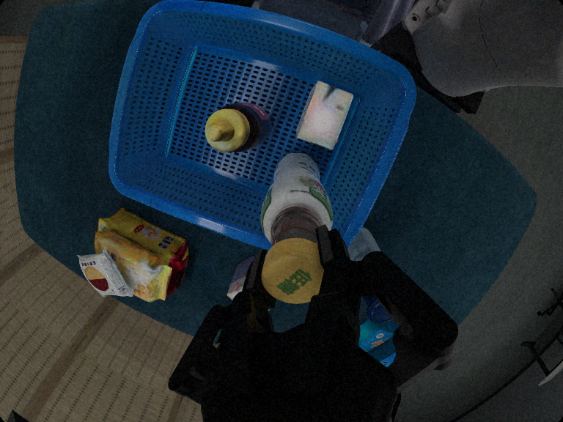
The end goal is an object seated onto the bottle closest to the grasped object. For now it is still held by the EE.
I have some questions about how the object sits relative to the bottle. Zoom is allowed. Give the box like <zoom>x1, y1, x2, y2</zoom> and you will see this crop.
<zoom>240, 210, 350, 320</zoom>
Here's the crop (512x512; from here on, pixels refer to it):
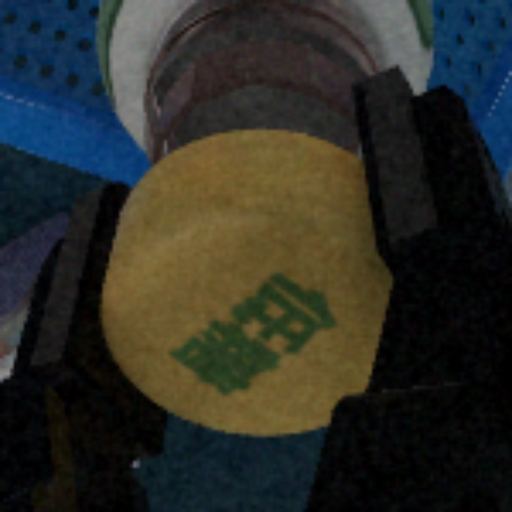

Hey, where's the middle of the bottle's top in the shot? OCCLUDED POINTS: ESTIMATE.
[263, 178]

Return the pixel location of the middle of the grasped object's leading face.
[263, 252]

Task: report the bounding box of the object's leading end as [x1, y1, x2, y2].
[117, 127, 412, 359]

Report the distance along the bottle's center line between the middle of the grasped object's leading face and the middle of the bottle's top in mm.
18 mm

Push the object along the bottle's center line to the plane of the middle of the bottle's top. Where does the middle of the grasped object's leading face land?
[265, 181]

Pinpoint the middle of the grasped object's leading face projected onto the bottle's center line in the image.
[262, 249]

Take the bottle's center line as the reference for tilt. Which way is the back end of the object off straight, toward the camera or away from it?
Away from the camera, by 3°.

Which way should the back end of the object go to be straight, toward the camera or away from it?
Toward the camera, by 3°.
